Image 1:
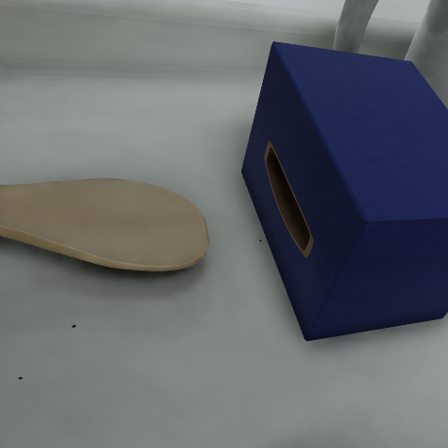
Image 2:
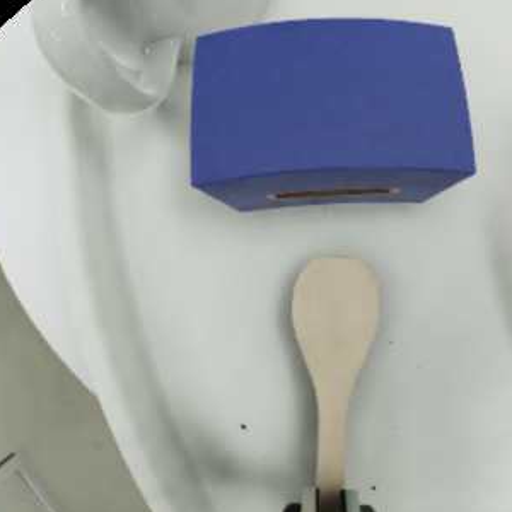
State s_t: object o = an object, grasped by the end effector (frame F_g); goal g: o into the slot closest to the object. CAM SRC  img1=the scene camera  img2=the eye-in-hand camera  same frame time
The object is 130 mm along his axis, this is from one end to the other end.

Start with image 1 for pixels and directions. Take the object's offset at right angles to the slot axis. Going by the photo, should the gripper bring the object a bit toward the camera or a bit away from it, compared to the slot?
A bit toward the camera, 8.2 mm.
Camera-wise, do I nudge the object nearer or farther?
nearer
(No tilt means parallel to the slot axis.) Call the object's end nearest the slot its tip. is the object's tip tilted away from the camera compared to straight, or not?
yes
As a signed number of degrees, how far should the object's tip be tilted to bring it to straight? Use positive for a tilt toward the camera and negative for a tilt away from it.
+2°
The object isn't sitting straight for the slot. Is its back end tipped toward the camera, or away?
Toward
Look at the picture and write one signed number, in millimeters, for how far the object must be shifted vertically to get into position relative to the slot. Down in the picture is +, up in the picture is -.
-8.4 mm
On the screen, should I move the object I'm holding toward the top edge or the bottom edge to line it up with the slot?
top
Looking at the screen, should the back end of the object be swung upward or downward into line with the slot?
downward
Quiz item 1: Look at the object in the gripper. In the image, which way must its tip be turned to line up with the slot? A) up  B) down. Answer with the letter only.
A
